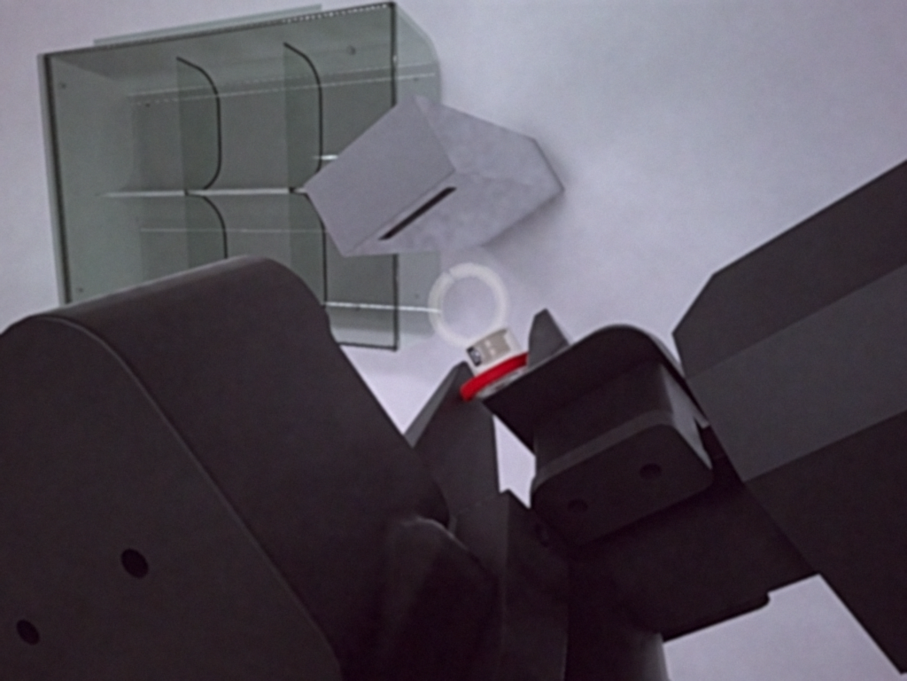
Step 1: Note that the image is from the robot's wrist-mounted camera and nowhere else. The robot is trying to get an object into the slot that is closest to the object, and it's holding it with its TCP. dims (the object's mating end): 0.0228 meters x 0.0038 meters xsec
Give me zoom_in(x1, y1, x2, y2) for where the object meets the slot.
zoom_in(310, 140, 600, 430)
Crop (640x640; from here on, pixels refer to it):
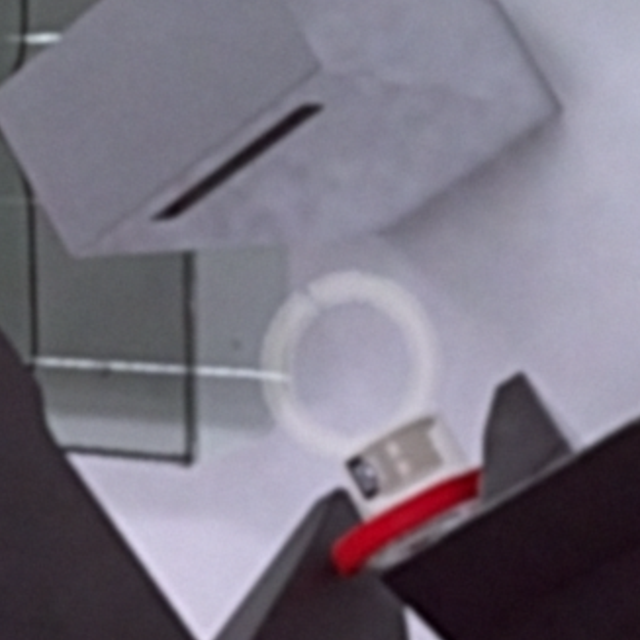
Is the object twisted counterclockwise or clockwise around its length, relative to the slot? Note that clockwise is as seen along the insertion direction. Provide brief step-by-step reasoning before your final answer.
Across its leading end, its midline runs from (270, 313) to (343, 263)
Matched to the slot, that would run from (272, 313) to (341, 262)
So it's rolled about 6° clockwise
Answer: Clockwise
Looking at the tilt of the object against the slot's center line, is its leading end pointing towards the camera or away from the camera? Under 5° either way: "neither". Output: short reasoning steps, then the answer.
If it were straight, the object would be seen about 80° from end-on
It's seen about 73° from end-on
Its tail end leans 80 - 73 = 7° towards the camera, so its leading end points away from the camera
Answer: Away
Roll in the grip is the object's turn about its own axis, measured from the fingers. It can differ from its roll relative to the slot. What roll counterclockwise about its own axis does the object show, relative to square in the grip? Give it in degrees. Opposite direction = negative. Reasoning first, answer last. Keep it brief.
Across its leading end, its midline runs from (270, 313) to (343, 263)
Square in the fingers, that would run from (272, 313) to (341, 262)
So it's rolled about 5° clockwise
Answer: -5
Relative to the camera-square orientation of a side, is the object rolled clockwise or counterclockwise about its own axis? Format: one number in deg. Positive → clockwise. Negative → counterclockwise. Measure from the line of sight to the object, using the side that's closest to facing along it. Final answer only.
-18
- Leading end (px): (306, 288)
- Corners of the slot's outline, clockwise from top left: (144, 221), (303, 102), (328, 105), (174, 220)
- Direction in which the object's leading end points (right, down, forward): [-0.47, -0.86, 0.20]
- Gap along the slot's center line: 18.0 mm
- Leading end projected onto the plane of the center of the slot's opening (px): (235, 164)
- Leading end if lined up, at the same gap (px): (306, 288)
